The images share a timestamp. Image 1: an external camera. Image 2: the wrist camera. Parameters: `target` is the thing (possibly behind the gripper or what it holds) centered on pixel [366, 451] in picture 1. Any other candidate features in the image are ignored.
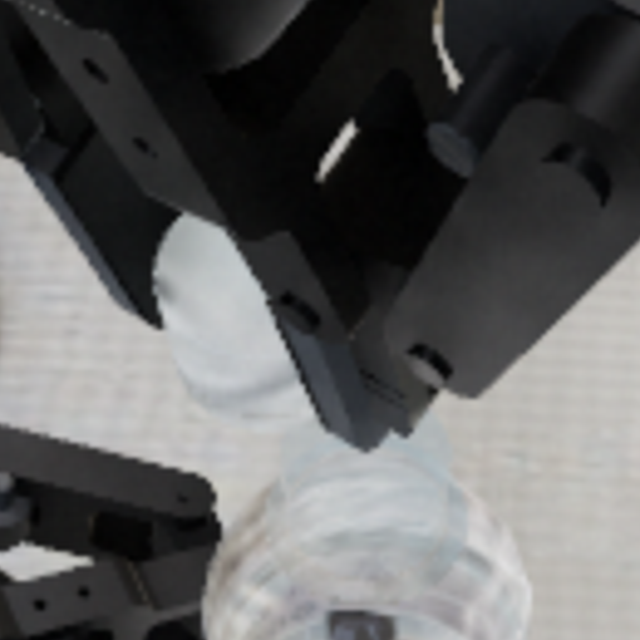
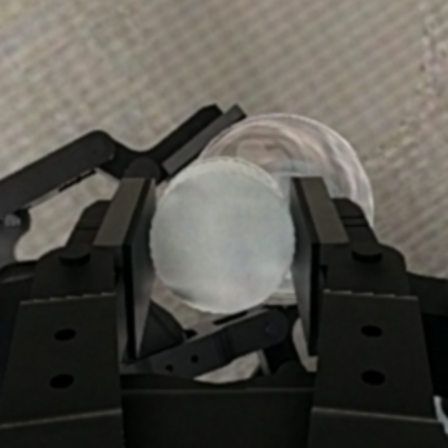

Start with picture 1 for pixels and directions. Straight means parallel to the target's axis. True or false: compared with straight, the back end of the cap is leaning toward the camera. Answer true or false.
true
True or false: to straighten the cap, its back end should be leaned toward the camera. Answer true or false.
false
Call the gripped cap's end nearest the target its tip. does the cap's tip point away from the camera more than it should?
yes
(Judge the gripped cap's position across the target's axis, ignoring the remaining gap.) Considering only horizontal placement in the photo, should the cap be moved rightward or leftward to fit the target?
It should be moved rightward.
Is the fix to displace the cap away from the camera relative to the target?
No
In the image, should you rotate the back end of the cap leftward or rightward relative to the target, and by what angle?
Rightward, 4°
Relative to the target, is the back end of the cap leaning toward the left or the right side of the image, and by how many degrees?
Toward the left side, 4 degrees
